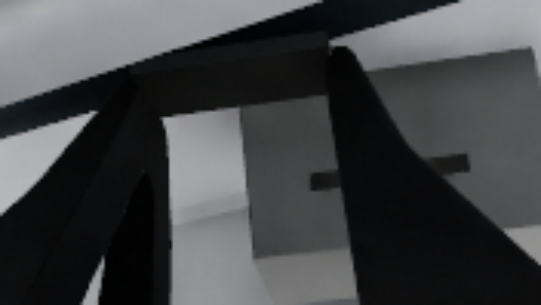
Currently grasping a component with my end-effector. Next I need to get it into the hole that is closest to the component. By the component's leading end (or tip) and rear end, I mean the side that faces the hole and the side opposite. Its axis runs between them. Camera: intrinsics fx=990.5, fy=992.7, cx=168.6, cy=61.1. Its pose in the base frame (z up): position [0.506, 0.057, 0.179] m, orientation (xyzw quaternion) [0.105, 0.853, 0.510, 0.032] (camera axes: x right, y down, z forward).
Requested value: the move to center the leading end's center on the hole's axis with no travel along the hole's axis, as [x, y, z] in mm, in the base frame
[-20.5, 0.0, -0.3]
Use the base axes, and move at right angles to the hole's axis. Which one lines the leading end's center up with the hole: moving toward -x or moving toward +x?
-x
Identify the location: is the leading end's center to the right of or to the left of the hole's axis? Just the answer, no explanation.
left
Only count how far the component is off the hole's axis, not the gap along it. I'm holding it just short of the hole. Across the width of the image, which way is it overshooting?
To the left.
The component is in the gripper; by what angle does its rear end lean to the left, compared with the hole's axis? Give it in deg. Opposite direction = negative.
1
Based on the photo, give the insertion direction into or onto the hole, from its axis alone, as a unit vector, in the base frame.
[0.00, 1.00, 0.00]
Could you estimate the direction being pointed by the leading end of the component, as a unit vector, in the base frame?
[-0.02, 1.00, 0.00]
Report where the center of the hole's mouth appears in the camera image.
(387, 172)
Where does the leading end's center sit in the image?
(245, 99)
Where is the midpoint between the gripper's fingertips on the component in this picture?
(243, 90)
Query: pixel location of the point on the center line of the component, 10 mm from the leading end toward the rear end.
(233, 69)
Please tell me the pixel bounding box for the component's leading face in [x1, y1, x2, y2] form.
[154, 78, 339, 119]
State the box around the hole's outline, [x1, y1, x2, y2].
[306, 153, 471, 191]
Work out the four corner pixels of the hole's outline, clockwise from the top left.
(306, 173), (467, 153), (471, 171), (309, 191)
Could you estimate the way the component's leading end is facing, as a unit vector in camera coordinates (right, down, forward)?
[0.23, 0.46, 0.86]
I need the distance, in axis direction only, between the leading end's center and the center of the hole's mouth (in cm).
3.87
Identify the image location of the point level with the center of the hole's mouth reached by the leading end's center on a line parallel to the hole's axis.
(275, 188)
